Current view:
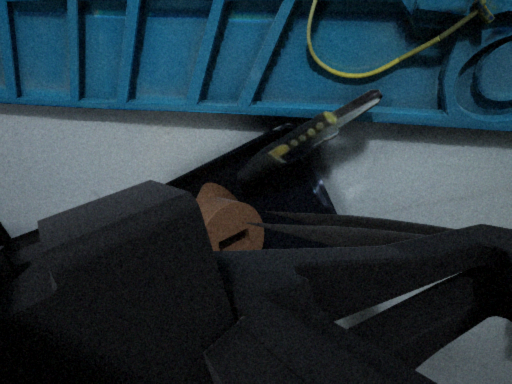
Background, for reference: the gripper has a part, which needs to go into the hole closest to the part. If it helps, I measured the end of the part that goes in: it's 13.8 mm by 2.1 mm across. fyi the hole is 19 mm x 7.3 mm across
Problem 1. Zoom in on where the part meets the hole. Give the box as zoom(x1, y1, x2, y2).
zoom(200, 100, 380, 280)
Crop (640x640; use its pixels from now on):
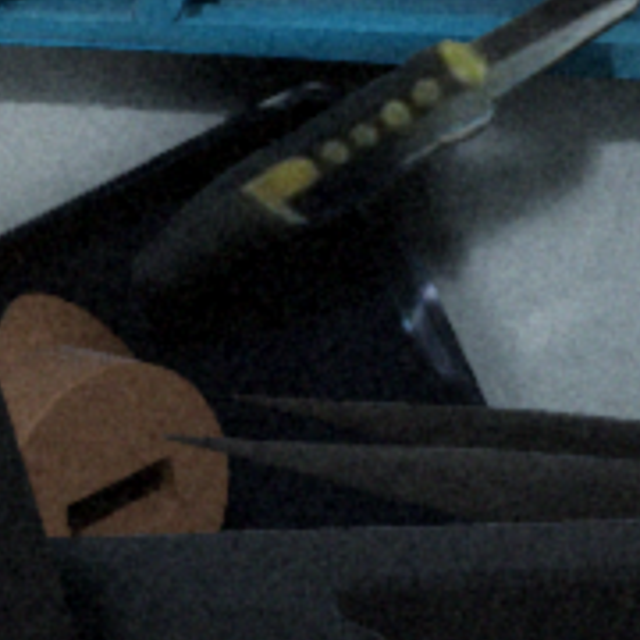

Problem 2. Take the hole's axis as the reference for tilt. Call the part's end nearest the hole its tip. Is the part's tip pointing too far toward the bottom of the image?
Yes

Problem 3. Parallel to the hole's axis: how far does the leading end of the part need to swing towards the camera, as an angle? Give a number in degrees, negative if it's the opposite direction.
-6.2

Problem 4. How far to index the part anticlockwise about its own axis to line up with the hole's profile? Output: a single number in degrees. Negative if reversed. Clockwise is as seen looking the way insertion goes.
0.4

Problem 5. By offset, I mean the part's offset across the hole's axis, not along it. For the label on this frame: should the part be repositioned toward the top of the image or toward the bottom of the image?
Bottom

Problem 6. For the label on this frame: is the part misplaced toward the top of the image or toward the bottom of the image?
Top

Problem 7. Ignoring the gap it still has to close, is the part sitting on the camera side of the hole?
Yes

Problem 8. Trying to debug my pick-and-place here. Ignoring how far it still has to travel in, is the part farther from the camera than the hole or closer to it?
Closer

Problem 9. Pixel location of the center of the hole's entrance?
(124, 503)

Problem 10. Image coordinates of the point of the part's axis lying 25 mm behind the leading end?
(364, 441)

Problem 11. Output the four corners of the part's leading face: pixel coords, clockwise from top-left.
(162, 433), (232, 393), (233, 398), (163, 439)

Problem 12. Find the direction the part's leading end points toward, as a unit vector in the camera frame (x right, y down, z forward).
[-0.74, -0.06, 0.67]

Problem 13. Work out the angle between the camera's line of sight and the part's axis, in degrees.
48.4 degrees

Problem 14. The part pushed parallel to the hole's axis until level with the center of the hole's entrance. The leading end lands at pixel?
(124, 394)

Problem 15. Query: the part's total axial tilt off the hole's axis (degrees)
8.2 degrees
